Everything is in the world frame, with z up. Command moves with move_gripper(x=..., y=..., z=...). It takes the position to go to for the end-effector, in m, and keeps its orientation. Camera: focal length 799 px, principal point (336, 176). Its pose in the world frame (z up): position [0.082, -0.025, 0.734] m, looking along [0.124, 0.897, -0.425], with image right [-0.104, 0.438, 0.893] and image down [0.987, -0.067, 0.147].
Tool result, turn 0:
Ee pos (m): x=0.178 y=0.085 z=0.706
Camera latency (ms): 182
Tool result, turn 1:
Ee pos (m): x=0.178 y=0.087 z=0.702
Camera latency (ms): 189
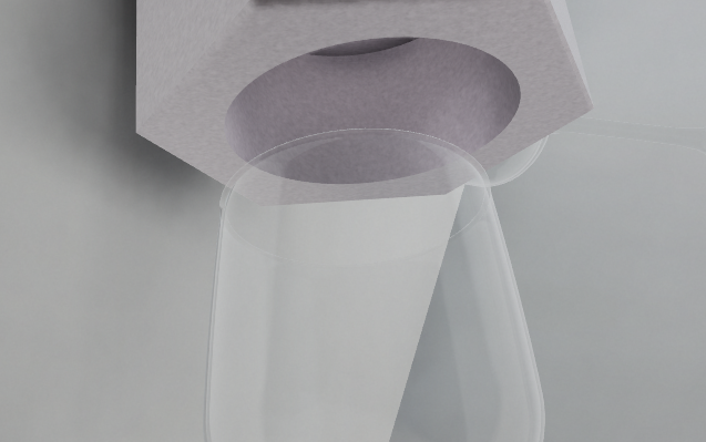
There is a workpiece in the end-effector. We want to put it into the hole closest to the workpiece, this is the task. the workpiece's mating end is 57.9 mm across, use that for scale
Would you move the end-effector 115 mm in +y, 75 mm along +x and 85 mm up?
move_gripper(x=0.253, y=0.202, z=0.787)
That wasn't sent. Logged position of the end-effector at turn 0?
x=0.178 y=0.085 z=0.706
